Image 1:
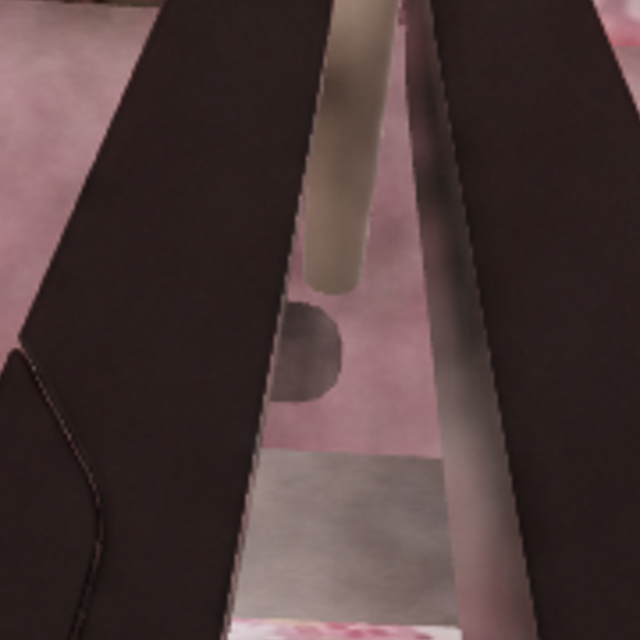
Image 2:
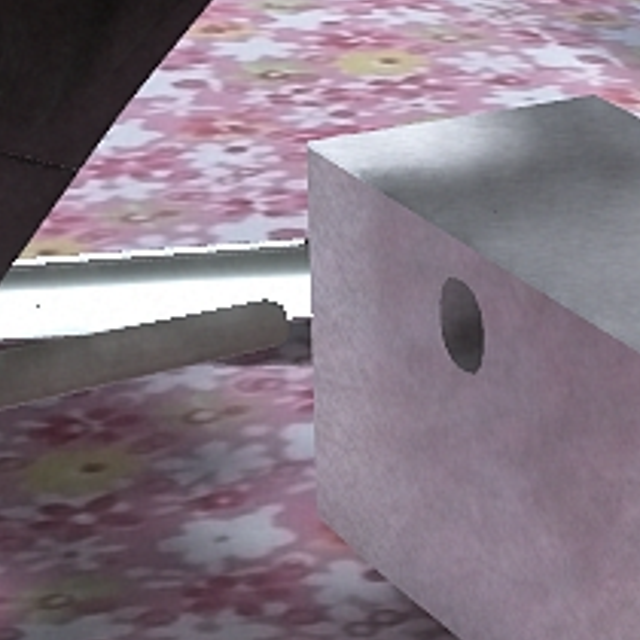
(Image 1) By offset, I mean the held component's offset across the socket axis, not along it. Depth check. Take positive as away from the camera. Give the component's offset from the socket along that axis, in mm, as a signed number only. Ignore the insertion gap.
-2.9
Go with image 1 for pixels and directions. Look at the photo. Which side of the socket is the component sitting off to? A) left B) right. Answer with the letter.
B
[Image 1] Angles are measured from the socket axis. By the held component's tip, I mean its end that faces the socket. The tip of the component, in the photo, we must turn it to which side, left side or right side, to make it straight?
left
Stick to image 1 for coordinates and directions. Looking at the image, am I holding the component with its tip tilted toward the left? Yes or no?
No
